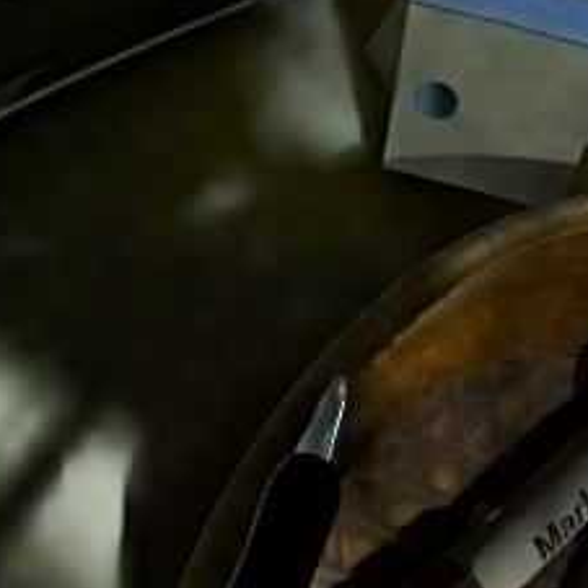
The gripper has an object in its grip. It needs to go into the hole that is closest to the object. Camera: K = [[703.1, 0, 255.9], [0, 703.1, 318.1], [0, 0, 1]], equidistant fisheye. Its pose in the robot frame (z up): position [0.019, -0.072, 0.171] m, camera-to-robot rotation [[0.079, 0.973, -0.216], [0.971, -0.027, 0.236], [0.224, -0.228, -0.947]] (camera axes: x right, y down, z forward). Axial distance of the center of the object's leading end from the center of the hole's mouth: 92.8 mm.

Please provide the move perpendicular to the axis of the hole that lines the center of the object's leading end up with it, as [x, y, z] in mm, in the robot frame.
[3.3, 3.1, -4.1]
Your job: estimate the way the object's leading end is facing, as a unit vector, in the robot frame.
[-0.82, 0.48, -0.31]
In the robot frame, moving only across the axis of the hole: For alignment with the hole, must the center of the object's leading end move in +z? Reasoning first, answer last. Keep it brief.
Move right ≈ 2.7 mm, along [0.38, 0.88, 0.30]
Move away from the camera ≈ 5.5 mm, along [0.42, 0.12, -0.90]
z: 2.7 × 0.3 + 5.5 × -0.9 = -4.1 mm
Answer: No
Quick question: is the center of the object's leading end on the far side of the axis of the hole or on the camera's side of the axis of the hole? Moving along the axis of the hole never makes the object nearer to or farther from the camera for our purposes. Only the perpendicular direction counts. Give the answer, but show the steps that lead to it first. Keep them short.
Leading end at (343,381), hole at (435,100)
Gap along the axis ≈ 92.8 mm
Pushed straight in, it lands at (429,80)
Its miss has a component of 18.1 px towards the camera
Scale that way ≈ 3.32 px/mm
Offset = 18.1 / 3.32 = 5.5 mm
Answer: Camera's side
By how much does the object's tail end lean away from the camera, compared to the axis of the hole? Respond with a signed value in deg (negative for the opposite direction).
0
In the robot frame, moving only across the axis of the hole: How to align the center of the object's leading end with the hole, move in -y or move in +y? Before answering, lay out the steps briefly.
Move right ≈ 2.7 mm, along [0.38, 0.88, 0.30]
Move away from the camera ≈ 5.5 mm, along [0.42, 0.12, -0.90]
y: 2.7 × 0.88 + 5.5 × 0.12 = 3.0 mm
Answer: +y
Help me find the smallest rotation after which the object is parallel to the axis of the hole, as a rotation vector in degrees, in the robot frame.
[0, 0, 1]
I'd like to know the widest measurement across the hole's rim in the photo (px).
45
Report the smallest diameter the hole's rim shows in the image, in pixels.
37
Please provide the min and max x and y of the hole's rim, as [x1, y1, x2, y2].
[413, 81, 457, 119]
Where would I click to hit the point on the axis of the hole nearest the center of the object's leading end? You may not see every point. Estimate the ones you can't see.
(353,403)
